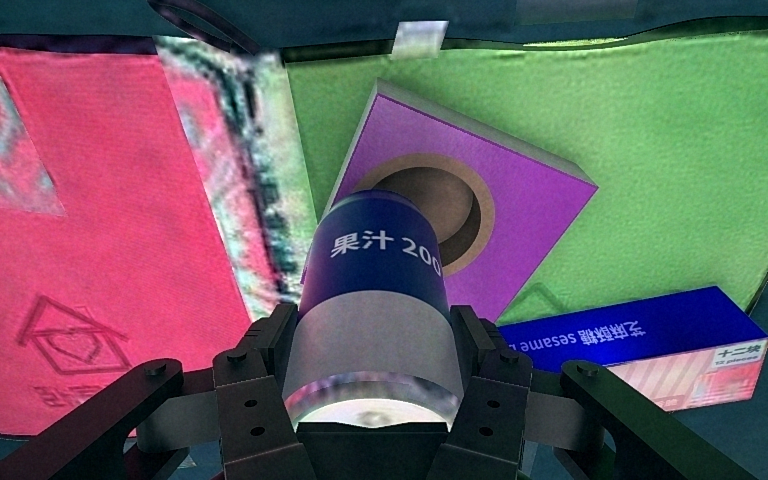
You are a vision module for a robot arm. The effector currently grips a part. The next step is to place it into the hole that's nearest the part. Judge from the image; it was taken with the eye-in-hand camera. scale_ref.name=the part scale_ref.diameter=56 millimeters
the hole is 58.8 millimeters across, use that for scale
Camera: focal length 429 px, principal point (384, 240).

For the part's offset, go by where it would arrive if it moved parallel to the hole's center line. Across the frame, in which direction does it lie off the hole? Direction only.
left
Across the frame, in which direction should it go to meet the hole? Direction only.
right
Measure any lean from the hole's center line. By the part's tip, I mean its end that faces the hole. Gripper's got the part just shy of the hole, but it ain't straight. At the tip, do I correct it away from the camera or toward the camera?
Away
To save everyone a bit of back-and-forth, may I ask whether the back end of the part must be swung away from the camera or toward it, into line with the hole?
Toward
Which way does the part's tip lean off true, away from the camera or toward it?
Toward
